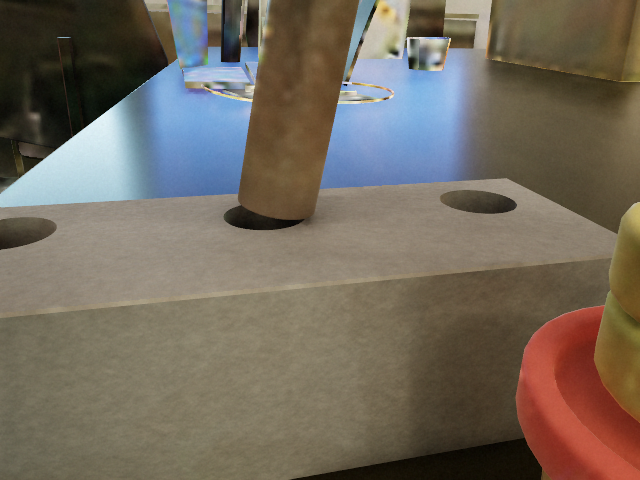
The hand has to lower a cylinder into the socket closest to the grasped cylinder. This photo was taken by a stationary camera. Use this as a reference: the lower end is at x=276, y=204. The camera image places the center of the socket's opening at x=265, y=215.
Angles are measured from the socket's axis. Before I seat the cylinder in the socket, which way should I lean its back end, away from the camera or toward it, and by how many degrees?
Away from the camera, by 2 degrees.
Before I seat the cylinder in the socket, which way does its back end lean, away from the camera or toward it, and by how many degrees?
Toward the camera, by 2 degrees.
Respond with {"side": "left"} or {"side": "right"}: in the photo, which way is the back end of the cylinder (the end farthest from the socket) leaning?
{"side": "right"}
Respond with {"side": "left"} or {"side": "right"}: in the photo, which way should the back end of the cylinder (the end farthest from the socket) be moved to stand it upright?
{"side": "left"}
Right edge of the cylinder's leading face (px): x=314, y=210
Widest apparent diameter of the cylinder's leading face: 78 px
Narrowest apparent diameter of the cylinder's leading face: 27 px
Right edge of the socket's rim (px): x=306, y=214
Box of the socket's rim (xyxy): [223, 202, 306, 230]
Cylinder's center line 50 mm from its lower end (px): x=310, y=17
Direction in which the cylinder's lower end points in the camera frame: [-0.20, 0.90, 0.39]
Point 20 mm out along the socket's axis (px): x=263, y=145
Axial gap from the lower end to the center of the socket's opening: 3.0 mm
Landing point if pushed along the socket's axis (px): x=276, y=214
